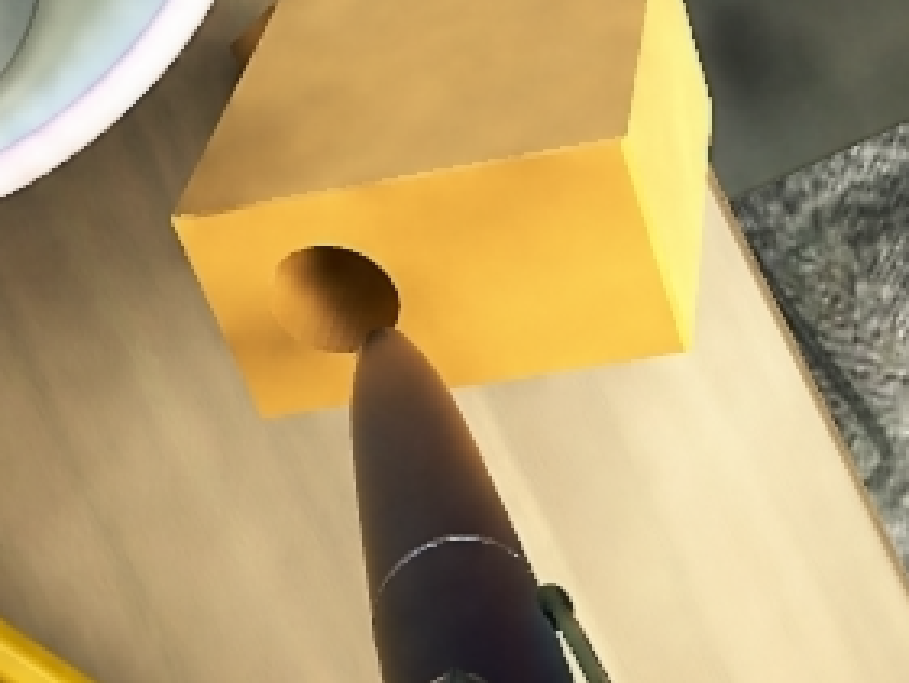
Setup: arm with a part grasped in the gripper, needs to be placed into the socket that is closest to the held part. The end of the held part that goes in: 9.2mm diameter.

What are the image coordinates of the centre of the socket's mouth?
(333,300)

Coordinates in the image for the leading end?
(385,352)

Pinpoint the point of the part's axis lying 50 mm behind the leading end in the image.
(430,513)

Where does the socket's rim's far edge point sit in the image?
(318,349)

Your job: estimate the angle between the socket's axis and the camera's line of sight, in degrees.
39.6°

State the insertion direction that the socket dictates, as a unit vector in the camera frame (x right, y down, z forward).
[0.07, -0.51, 0.86]

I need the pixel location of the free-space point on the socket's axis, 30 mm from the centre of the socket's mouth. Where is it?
(261,506)

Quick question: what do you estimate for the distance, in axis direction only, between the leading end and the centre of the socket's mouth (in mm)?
7.4 mm

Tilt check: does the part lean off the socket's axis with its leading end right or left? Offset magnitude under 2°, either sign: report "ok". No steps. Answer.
left

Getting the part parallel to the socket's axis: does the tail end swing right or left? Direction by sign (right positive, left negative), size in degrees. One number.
-6.7

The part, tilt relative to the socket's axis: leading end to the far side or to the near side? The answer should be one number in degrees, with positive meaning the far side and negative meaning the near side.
28.8

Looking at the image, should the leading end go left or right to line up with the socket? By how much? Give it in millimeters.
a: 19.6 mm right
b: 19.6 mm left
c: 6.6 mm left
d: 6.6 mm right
c

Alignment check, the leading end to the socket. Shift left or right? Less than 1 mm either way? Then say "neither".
left
